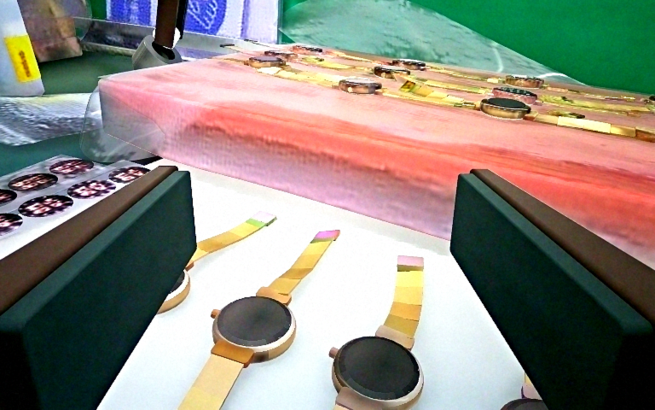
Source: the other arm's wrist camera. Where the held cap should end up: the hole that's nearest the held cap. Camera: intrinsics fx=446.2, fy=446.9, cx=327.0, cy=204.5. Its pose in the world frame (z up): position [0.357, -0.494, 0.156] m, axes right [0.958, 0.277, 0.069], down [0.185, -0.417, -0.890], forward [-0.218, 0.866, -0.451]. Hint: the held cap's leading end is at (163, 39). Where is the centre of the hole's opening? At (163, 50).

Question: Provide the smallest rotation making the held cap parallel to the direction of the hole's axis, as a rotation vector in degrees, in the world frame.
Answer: [1, -1, -1]
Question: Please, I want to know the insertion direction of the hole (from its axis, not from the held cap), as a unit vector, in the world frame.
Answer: [-0.65, 0.00, -0.76]
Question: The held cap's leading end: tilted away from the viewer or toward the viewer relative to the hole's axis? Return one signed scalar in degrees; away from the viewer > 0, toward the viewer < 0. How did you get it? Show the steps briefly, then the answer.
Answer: If it were straight, the held cap would be seen about 62° from end-on
It's seen about 63° from end-on
Its back end leans 63 - 62 = 1° away from the viewer, so its leading end points toward the viewer
Answer: -1
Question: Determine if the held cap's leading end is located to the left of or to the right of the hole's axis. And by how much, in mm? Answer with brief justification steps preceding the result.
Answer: Leading end at (163, 39), hole at (163, 50)
Gap along the axis ≈ 11.2 mm
Pushed straight in, it lands at (158, 46)
Its miss has a component of 6.2 px to the left
Scale that way ≈ 0.91 px/mm
Offset = 6.2 / 0.91 = 6.8 mm
Answer: 6.8 mm left
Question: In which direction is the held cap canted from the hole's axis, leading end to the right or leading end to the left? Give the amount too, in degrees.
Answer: 1° left
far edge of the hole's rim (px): (166, 45)
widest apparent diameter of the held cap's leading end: 26 px
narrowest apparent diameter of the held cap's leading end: 10 px
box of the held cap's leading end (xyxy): [152, 30, 173, 48]
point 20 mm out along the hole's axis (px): (171, 38)
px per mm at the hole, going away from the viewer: 0.4
